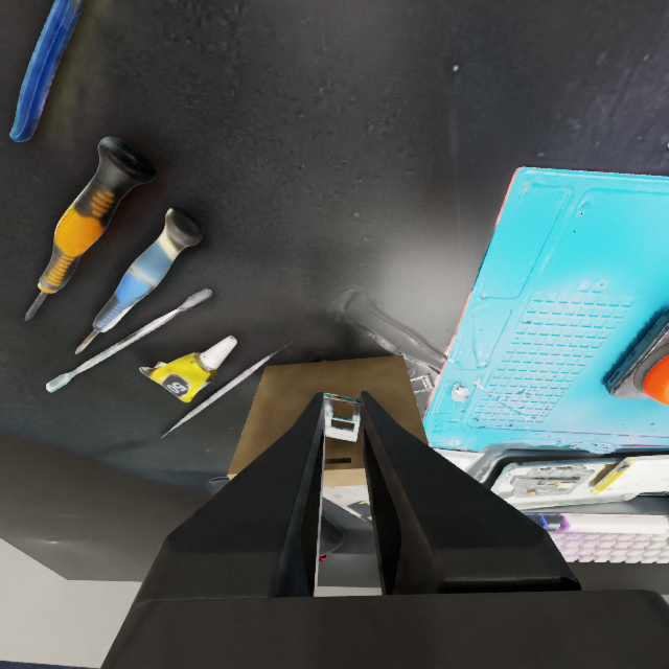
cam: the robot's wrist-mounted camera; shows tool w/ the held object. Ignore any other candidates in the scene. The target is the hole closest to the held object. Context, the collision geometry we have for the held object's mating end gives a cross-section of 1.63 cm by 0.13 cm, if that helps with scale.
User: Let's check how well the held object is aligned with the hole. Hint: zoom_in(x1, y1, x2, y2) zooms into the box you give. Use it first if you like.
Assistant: zoom_in(280, 360, 440, 520)
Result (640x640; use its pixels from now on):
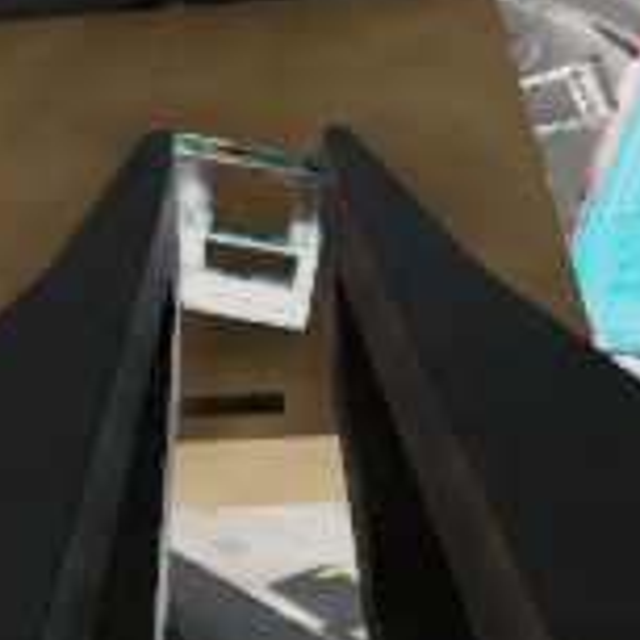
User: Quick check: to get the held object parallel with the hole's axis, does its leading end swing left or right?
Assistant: Right
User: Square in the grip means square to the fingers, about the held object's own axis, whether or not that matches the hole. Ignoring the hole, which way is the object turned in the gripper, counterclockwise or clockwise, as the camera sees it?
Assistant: It's turned clockwise in the gripper.
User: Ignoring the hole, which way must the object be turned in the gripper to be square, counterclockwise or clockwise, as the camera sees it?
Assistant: It must be turned counterclockwise in the gripper.
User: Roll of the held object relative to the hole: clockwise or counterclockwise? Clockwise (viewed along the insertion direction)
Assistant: Clockwise
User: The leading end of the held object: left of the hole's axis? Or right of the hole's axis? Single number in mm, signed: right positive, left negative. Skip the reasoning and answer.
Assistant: 5.9
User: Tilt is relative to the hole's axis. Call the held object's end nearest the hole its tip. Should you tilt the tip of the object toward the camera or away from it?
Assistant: toward
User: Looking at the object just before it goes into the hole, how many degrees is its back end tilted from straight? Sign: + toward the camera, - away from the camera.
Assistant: +12°
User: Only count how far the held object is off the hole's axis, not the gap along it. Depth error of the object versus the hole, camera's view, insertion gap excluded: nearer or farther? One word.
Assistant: farther
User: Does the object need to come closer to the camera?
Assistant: Yes.
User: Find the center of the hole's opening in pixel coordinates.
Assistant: (213, 406)
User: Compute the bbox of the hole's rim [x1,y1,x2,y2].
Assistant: [142, 393, 284, 419]
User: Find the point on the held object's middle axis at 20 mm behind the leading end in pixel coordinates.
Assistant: (249, 237)
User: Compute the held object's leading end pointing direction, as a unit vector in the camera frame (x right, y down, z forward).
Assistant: [-0.02, 0.70, 0.71]
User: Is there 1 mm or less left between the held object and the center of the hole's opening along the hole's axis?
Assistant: No
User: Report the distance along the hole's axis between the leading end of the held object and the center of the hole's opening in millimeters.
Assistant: 6.9 mm
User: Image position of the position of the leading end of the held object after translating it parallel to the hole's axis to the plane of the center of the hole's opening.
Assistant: (248, 346)
